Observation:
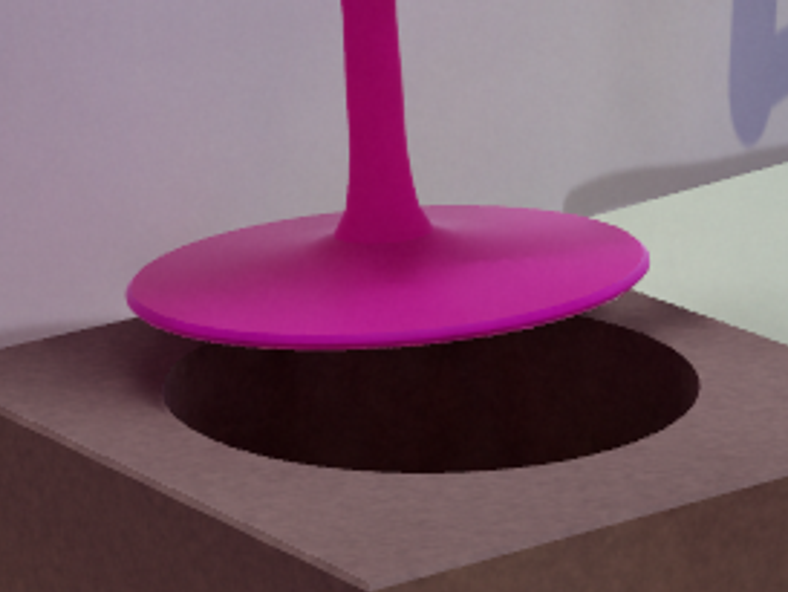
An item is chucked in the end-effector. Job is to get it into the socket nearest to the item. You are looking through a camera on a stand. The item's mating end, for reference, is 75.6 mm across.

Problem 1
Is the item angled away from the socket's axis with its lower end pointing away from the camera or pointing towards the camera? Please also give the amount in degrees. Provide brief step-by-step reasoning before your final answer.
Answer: If it were straight, the item would be seen about 73° from end-on
It's seen about 76° from end-on
Its back end leans 76 - 73 = 3° away from the camera, so its lower end points towards the camera
Final answer: 3° towards
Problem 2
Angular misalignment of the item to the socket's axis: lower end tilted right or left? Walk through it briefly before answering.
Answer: Lower end at [386, 281]
30 mm back along its center line: [373, 75]
If it were straight, that would be at [385, 77]
The difference has a component of 11.6 px left
At about 7.06 px/mm, that's 11.6 / 7.06 = 1.6 mm
Its back end leans asin(1.6 / 30) = 3° that way, so its lower end points right
Final answer: Right
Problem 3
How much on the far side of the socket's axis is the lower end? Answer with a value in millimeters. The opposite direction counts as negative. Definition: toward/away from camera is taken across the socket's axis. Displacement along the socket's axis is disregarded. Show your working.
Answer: Lower end at [386, 281], socket at [429, 383]
Gap along the axis ≈ 11.8 mm
Pushed straight in, it lands at [387, 358]
Its miss has a component of 24.9 px away from the camera
Scale that way ≈ 2.18 px/mm
Offset = 24.9 / 2.18 = 11.4 mm
Final answer: 11.4
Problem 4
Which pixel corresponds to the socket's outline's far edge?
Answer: [428, 302]
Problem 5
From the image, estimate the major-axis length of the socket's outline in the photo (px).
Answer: 536
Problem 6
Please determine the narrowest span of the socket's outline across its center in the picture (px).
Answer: 170
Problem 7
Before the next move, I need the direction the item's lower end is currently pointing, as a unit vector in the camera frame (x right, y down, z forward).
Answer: [0.08, 0.94, 0.33]
